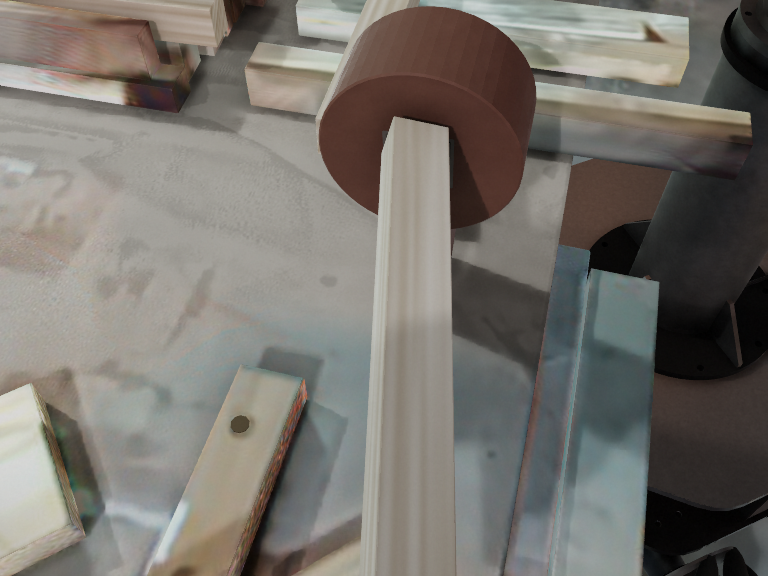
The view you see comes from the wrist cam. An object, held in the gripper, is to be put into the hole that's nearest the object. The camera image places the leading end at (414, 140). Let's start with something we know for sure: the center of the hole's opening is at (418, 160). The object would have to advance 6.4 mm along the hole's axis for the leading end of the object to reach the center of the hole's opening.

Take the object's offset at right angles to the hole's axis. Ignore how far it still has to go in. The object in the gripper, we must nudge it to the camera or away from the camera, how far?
Away from the camera, 14.5 mm.
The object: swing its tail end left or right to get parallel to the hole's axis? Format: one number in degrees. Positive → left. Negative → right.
12
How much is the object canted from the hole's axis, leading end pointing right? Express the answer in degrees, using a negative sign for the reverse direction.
-12
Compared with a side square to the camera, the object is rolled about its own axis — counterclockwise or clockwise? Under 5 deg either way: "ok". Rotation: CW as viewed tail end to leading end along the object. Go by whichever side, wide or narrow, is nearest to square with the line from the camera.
Clockwise
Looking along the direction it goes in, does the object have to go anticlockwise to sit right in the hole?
Yes
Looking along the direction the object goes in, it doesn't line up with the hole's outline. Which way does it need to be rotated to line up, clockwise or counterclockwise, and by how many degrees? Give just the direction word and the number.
counterclockwise 17
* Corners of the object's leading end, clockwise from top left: (393, 115), (449, 127), (434, 163), (381, 152)
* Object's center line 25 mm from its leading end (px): (413, 198)
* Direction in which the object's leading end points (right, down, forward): [0.04, -0.82, 0.57]
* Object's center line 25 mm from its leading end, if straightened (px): (397, 195)
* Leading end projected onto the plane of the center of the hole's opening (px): (418, 126)
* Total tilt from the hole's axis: 12 deg
